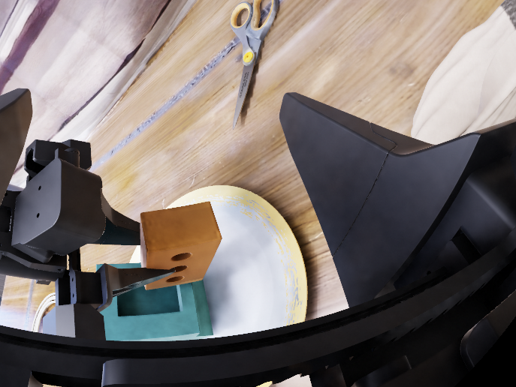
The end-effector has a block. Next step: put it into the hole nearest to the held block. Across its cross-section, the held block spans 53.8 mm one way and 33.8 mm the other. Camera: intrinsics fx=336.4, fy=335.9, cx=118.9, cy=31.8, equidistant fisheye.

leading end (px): [171, 270]
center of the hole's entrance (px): [149, 296]
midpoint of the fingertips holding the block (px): [168, 253]
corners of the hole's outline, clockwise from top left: [116, 280], [177, 275], [183, 311], [117, 316]
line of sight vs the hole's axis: 16.7°
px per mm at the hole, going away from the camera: 1.0
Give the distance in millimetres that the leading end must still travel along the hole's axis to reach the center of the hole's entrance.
Unclear from this far: probably 0 to 29 mm. A closer look would help.
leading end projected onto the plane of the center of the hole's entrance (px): [170, 271]
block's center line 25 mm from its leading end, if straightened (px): [174, 260]
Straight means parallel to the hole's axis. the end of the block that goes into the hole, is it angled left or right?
right
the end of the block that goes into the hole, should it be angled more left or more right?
left
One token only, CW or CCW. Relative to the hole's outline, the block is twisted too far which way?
CCW
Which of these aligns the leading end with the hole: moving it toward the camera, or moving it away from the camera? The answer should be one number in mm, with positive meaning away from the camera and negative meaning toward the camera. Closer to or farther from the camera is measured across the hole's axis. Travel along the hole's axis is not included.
-30.5
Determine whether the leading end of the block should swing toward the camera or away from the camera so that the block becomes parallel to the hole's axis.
toward
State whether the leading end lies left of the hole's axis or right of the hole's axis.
right
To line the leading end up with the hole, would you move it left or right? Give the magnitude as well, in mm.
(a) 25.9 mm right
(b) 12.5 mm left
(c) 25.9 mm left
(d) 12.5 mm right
b
